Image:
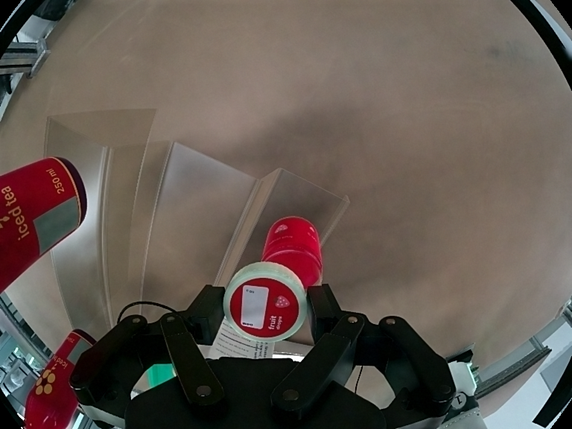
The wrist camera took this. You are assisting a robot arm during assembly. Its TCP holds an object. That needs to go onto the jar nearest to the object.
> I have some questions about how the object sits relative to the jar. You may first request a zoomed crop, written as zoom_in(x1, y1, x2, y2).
zoom_in(200, 210, 370, 380)
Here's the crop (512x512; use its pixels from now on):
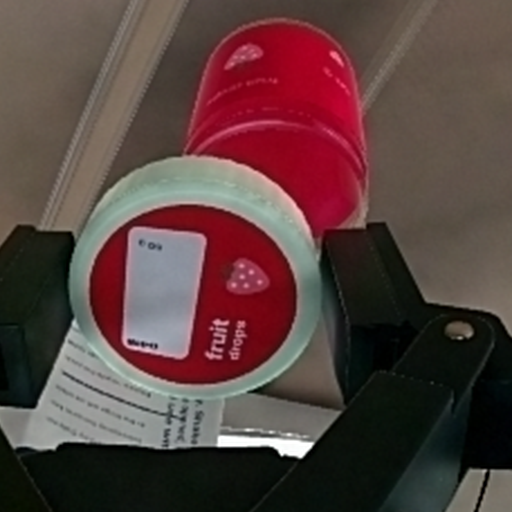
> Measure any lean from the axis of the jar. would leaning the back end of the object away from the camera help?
yes
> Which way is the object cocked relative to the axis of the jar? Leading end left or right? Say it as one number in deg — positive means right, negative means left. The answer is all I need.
-2
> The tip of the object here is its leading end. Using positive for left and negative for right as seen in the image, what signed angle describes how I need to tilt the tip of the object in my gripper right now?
-2°
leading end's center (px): (198, 266)
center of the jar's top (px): (270, 244)
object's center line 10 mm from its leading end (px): (195, 285)
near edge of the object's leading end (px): (206, 155)
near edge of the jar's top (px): (280, 167)
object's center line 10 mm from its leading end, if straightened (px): (193, 296)
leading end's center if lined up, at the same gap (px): (268, 274)
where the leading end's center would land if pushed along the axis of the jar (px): (203, 236)
